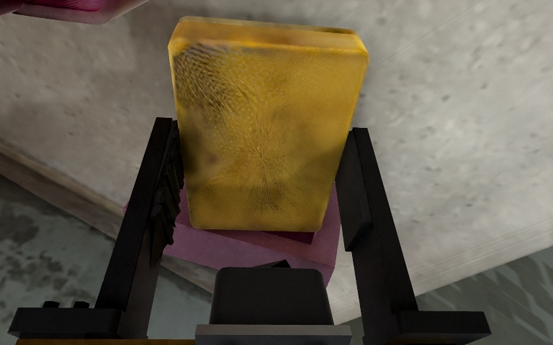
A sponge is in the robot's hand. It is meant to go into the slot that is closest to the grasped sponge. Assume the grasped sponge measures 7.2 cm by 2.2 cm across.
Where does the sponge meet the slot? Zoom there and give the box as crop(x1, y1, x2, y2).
crop(90, 0, 420, 330)
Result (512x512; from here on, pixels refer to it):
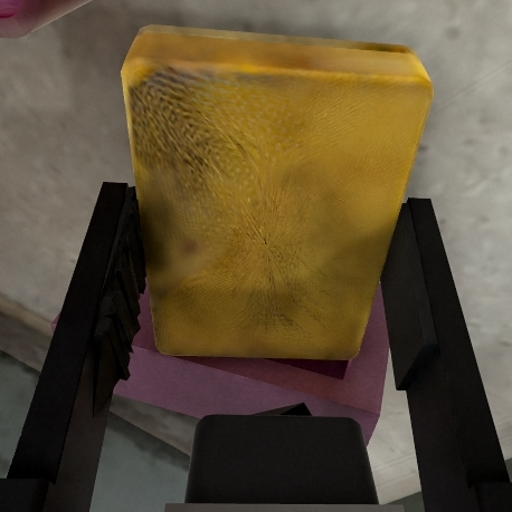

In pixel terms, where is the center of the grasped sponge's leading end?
(258, 335)

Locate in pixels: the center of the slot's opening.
(258, 331)

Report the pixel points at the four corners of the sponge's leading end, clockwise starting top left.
(167, 310), (347, 316), (354, 362), (159, 356)

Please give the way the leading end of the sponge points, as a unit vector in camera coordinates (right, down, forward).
[-0.09, 0.73, 0.68]

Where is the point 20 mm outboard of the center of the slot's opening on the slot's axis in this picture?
(262, 295)

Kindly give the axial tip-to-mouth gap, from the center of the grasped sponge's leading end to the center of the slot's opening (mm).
1.3 mm

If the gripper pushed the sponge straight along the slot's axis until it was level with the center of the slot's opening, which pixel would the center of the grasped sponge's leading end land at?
(258, 337)

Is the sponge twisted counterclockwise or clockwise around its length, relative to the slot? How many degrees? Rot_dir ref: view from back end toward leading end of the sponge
Counterclockwise, 16.0 degrees

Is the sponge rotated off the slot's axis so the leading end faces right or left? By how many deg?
Right, 0.9 degrees

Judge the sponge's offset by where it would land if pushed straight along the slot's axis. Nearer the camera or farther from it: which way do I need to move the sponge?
Farther from it.

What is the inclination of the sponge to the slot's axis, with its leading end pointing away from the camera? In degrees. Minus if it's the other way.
-0.4
